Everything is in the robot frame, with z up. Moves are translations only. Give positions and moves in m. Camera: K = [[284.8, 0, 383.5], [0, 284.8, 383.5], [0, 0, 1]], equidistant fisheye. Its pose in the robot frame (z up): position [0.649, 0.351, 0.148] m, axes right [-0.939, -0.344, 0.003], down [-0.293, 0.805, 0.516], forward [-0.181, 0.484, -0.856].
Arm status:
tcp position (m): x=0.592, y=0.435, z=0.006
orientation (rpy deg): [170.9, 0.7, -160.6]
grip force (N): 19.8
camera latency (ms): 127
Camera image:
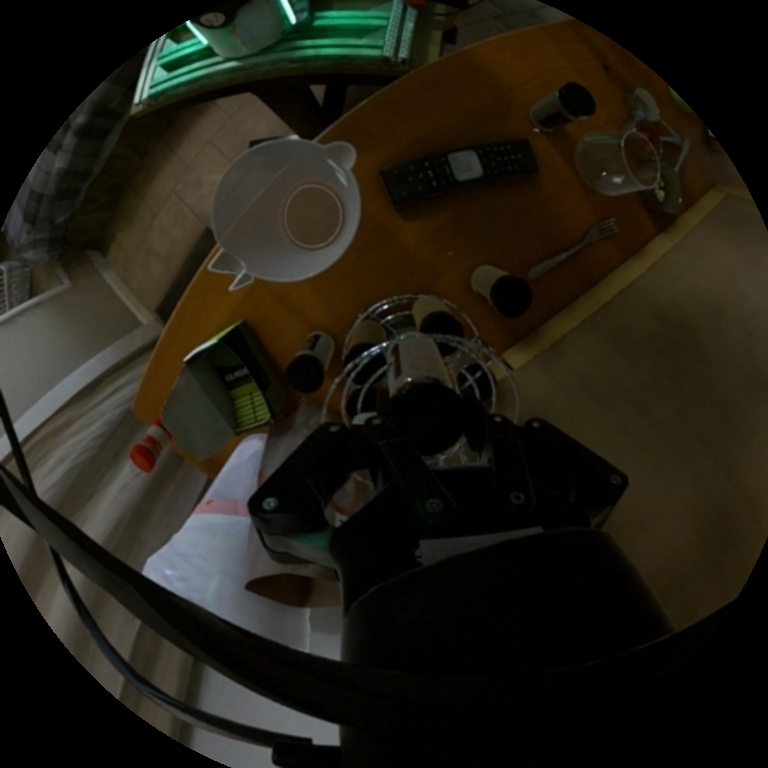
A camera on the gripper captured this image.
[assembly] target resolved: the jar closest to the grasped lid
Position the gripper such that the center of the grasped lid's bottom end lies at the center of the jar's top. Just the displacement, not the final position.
x=0.001, y=0.000, z=-0.008

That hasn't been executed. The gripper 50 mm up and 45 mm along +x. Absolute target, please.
x=0.637, y=0.435, z=0.056
